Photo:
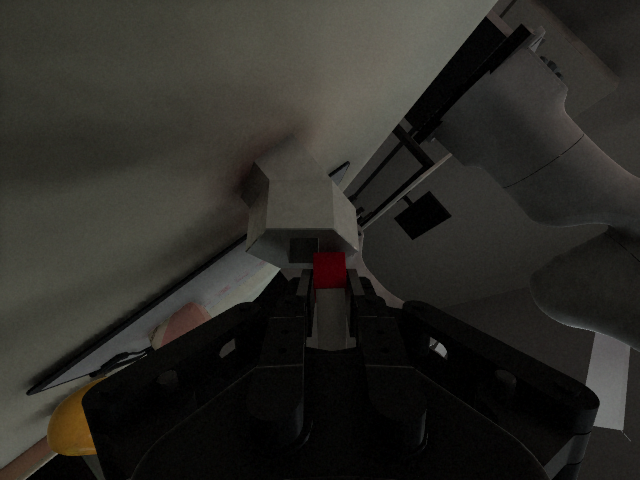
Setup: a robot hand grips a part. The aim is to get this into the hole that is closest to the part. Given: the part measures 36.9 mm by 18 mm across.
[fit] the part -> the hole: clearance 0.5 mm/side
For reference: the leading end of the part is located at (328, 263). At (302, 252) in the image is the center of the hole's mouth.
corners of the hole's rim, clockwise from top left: (282, 238), (319, 237), (318, 263), (289, 263)
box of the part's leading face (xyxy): [312, 251, 345, 273]
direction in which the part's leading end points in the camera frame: [-0.02, -0.90, 0.43]
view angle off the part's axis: 69°
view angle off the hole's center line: 67°
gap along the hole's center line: 2.9 mm
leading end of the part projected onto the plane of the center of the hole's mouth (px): (328, 259)
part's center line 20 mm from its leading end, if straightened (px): (329, 295)
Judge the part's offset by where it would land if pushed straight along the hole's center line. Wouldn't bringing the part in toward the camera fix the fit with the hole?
Yes
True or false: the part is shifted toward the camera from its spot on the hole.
False
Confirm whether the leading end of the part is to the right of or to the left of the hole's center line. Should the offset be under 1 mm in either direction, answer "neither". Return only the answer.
right
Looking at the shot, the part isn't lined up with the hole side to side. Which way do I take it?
Left
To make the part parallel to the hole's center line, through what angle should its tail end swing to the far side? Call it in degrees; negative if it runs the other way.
1
